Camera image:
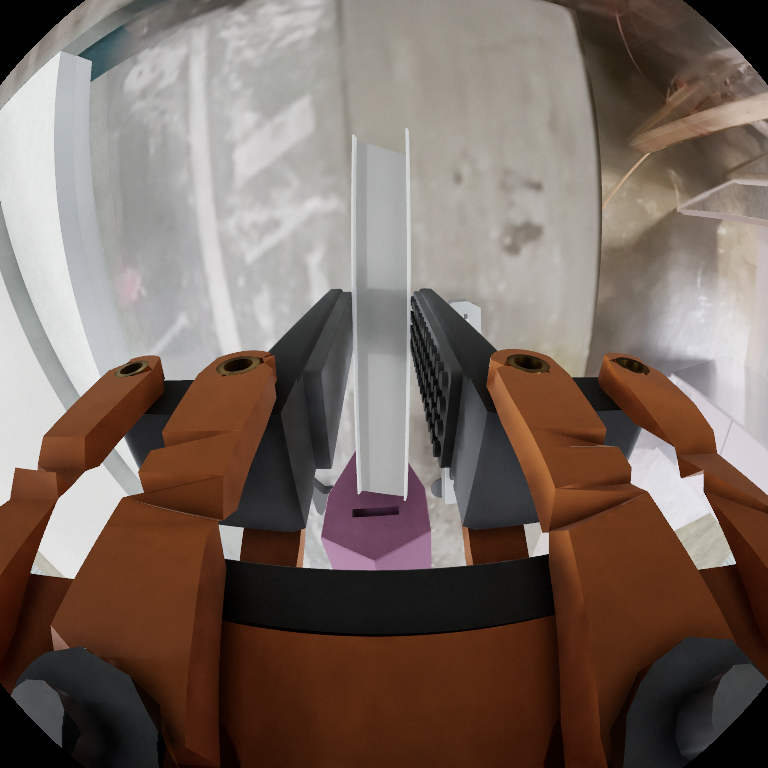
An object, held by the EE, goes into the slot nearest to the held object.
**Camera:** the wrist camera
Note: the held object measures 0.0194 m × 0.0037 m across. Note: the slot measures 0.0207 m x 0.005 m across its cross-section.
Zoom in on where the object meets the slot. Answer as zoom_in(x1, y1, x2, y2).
zoom_in(280, 340, 530, 590)
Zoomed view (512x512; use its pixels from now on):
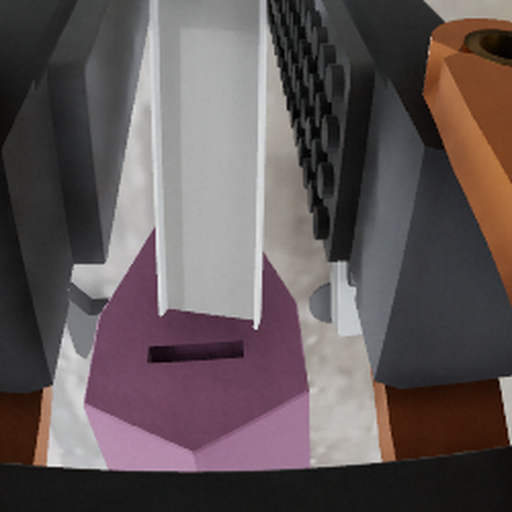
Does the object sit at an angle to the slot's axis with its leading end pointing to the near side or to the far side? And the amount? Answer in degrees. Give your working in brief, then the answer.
If it were straight, the object would be seen about 45° from end-on
It's seen about 56° from end-on
Its back end leans 56 - 45 = 11° to the far side, so its leading end points to the near side
Answer: near side, 11°
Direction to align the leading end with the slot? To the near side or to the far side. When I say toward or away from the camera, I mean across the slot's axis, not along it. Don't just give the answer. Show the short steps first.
Leading end at (209,317), slot at (195,352)
Gap along the axis ≈ 15.6 mm
Pushed straight in, it lands at (217,368)
Its miss has a component of 19.8 px to the near side
Scale that way ≈ 3.44 px/mm
Offset = 19.8 / 3.44 = 5.8 mm
Answer: far side
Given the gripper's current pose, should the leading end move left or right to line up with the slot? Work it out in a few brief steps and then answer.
Leading end at (209,317), slot at (195,352)
Gap along the axis ≈ 15.6 mm
Pushed straight in, it lands at (217,368)
Its miss has a component of 19.6 px right
Scale that way ≈ 4.73 px/mm
Offset = 19.6 / 4.73 = 4.1 mm
Answer: left
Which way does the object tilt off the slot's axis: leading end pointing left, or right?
left
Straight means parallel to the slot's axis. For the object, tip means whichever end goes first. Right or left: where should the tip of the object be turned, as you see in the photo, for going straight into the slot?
right
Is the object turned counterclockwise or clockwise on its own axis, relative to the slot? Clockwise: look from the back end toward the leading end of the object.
clockwise
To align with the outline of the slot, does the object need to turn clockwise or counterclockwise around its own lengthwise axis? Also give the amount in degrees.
counterclockwise, 14°
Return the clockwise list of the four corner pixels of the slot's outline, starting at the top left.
(148,346), (243,340), (243,357), (146,363)
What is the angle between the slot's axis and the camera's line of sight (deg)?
43°
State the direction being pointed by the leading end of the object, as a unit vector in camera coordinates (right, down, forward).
[0.00, 0.96, 0.26]
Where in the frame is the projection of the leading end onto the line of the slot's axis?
(185,301)
